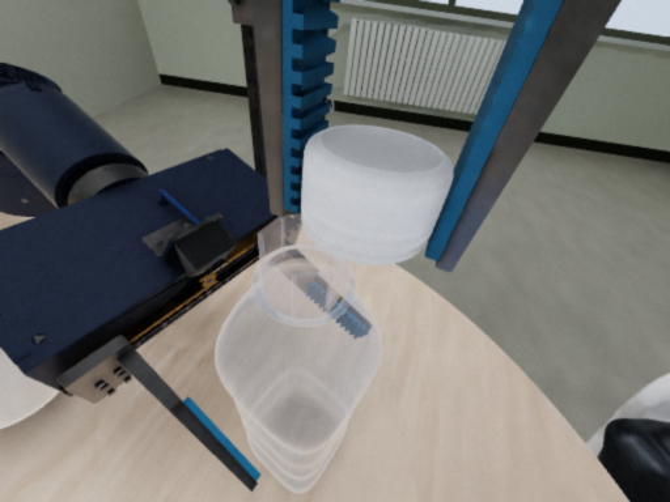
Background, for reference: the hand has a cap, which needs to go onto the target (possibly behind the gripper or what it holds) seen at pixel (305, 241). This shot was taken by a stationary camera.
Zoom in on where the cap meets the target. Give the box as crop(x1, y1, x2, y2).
crop(230, 30, 550, 350)
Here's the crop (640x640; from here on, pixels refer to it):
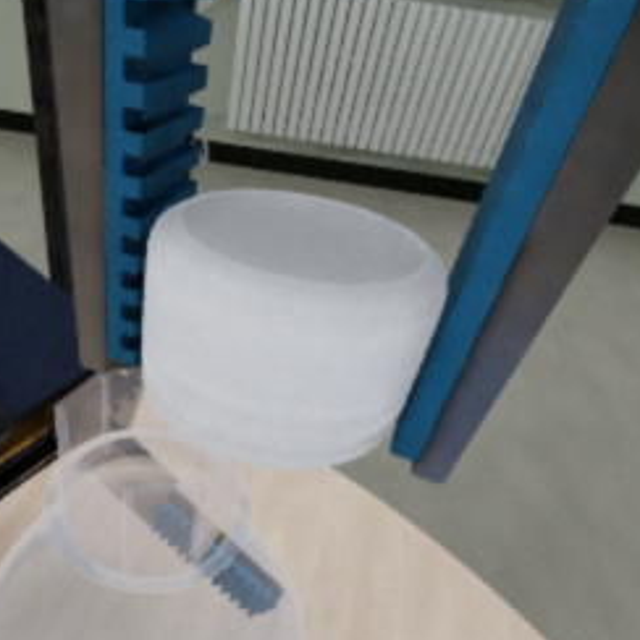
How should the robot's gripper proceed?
Tilt the cap's back end 5° closer to the camera, pivoting on its lower end. Move the cap 15.0 mm left. Then slide it straight on.
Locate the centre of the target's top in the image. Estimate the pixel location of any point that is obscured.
(150, 422)
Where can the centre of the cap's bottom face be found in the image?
(266, 395)
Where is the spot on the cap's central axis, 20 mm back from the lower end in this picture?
(299, 247)
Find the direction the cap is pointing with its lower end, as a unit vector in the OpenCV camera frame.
[-0.12, 0.77, 0.63]
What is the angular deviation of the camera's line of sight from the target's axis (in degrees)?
47°
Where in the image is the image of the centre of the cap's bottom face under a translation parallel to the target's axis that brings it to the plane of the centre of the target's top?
(256, 436)
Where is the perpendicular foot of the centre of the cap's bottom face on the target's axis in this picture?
(152, 380)
